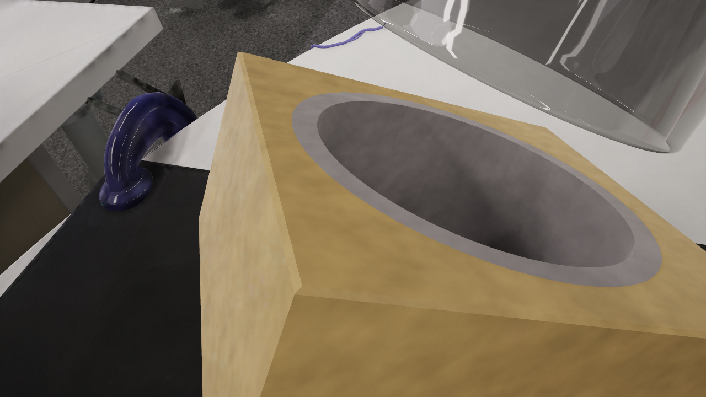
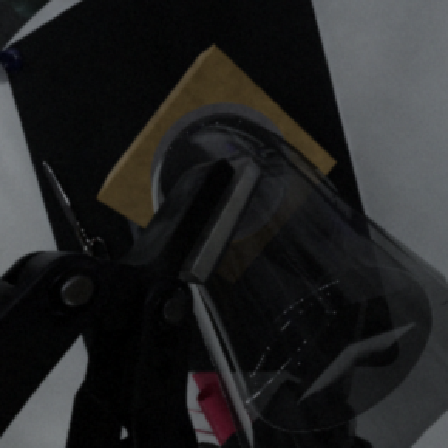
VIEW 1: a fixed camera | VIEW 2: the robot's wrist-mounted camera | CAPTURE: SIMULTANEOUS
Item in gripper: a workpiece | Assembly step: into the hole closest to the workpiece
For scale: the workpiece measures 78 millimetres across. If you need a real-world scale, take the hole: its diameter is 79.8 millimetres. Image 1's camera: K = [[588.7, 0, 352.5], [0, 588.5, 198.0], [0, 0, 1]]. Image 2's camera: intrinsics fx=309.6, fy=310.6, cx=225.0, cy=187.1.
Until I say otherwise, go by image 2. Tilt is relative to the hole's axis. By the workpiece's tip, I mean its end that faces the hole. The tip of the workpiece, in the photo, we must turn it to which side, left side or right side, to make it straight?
right
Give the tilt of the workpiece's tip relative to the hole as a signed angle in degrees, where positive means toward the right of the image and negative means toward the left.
-3°
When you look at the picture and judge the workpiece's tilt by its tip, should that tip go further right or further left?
The tip should go further right.
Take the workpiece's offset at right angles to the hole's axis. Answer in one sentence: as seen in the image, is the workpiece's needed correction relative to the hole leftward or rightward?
Its needed correction is rightward.
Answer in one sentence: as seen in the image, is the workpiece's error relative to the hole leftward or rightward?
Its error is leftward.
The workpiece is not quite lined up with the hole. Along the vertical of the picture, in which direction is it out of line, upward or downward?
Upward
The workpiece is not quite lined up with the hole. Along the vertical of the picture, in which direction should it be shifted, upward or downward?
Downward
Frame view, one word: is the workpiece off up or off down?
up
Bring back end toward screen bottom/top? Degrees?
Toward screen top, 4°
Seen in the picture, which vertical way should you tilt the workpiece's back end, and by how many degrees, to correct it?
Up, 4°
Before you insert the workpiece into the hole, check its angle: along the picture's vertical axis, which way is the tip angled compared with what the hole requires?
Up
